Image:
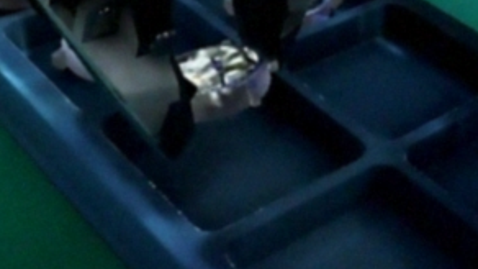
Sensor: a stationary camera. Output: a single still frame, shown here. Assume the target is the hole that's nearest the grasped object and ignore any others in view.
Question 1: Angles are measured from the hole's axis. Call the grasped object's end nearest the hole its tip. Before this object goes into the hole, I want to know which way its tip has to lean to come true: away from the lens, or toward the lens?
Away from the lens
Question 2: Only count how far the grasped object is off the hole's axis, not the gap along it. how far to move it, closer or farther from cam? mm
closer, 9 mm
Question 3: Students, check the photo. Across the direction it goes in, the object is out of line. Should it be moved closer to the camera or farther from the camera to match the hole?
Closer
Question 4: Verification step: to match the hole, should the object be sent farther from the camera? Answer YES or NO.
NO
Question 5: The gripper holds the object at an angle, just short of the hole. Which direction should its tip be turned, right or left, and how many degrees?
Left, 13 degrees
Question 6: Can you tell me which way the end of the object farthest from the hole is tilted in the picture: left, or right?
Left
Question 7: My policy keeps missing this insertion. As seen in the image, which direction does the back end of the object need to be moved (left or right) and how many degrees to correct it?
Right, 13 degrees
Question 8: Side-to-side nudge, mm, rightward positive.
6 mm
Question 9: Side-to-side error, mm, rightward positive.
-6 mm
